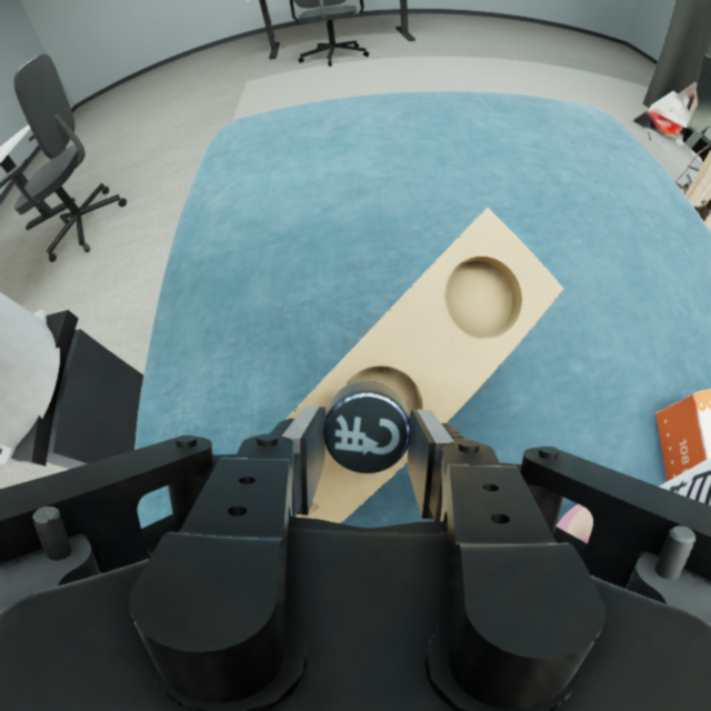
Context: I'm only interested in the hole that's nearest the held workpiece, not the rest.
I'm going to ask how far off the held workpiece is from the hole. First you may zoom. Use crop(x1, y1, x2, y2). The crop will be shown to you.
crop(290, 320, 480, 510)
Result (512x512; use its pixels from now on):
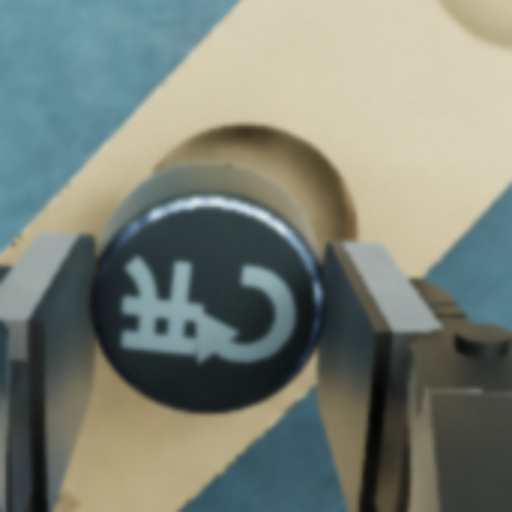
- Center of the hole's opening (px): (244, 238)
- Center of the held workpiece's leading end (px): (209, 266)
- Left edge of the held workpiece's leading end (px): (99, 265)
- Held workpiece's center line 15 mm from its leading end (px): (208, 300)
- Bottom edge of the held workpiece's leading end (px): (208, 367)
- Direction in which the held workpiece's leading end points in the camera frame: [0.04, -0.11, 0.99]
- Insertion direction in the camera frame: [0.03, -0.06, 1.00]
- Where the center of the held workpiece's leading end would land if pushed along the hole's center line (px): (208, 239)

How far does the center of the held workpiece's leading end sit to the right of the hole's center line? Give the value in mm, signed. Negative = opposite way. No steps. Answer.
-5.7

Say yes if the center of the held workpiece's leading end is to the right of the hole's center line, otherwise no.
No

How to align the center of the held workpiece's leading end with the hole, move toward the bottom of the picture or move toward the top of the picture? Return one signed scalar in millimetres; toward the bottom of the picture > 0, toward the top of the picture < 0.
-0.3

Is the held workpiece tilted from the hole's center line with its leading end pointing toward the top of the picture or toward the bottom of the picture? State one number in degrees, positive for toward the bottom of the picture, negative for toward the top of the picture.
-3

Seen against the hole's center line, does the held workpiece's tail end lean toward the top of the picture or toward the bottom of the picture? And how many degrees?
Down, 3°
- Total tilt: 3°
